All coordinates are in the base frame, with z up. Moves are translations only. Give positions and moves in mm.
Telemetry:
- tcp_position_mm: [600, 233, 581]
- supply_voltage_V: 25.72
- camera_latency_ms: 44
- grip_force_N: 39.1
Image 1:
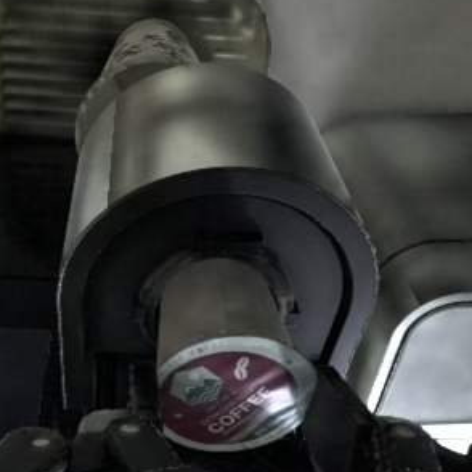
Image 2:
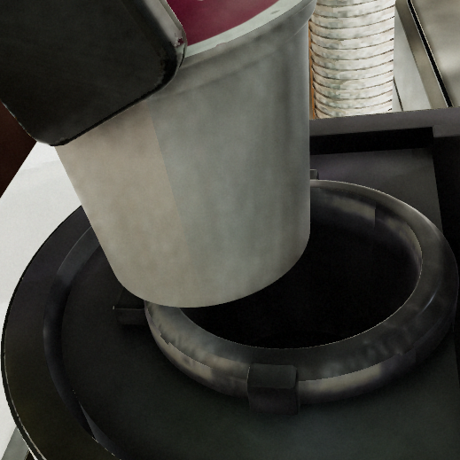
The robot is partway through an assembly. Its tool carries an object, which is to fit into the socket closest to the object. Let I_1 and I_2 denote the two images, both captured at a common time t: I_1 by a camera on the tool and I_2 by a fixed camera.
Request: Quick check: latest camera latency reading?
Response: 44 ms

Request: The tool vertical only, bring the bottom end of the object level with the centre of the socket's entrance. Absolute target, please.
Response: [600, 233, 574]

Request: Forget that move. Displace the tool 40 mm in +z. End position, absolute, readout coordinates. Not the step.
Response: [600, 233, 621]
